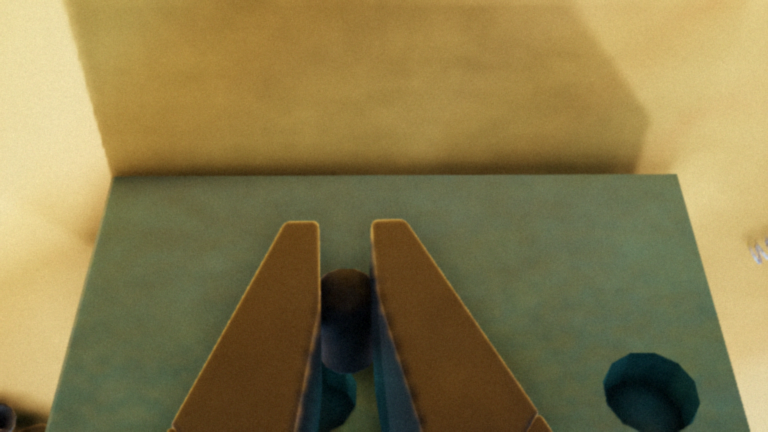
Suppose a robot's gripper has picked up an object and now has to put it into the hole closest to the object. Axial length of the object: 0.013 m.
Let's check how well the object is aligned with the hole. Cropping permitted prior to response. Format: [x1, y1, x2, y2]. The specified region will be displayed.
[210, 182, 460, 432]
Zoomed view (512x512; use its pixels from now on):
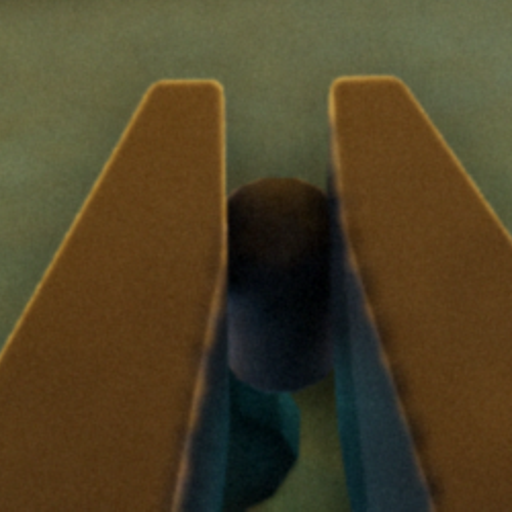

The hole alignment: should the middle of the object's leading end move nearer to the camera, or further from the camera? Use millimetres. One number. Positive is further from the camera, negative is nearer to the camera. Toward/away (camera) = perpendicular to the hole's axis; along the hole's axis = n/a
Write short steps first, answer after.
Leading end at (282, 349), hole at (205, 433)
Gap along the axis ≈ 7.0 mm
Pushed straight in, it lands at (286, 405)
Its miss has a component of 19.4 px further from the camera
Scale that way ≈ 13.08 px/mm
Offset = 19.4 / 13.08 = 1.5 mm
Final answer: -1.5

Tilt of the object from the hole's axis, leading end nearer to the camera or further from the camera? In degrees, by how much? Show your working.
Leading end at (282, 349)
10 mm back along its center line: (278, 246)
If it were straight, that would be at (276, 260)
The difference has a component of 13.9 px further from the camera
At about 13.52 px/mm, that's 13.9 / 13.52 = 1.0 mm
Its rear end leans asin(1.0 / 10) = 6° that way, so its leading end points nearer to the camera
Final answer: Nearer, 6°

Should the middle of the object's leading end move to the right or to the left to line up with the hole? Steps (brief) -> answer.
Leading end at (282, 349), hole at (205, 433)
Gap along the axis ≈ 7.0 mm
Pushed straight in, it lands at (286, 405)
Its miss has a component of 83.2 px to the right
Scale that way ≈ 14.96 px/mm
Offset = 83.2 / 14.96 = 5.6 mm
Final answer: Left

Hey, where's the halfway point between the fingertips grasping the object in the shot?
(265, 141)

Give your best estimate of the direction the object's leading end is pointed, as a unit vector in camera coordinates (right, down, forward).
[0.00, 0.73, 0.69]

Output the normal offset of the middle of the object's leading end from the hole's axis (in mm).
5.8 mm
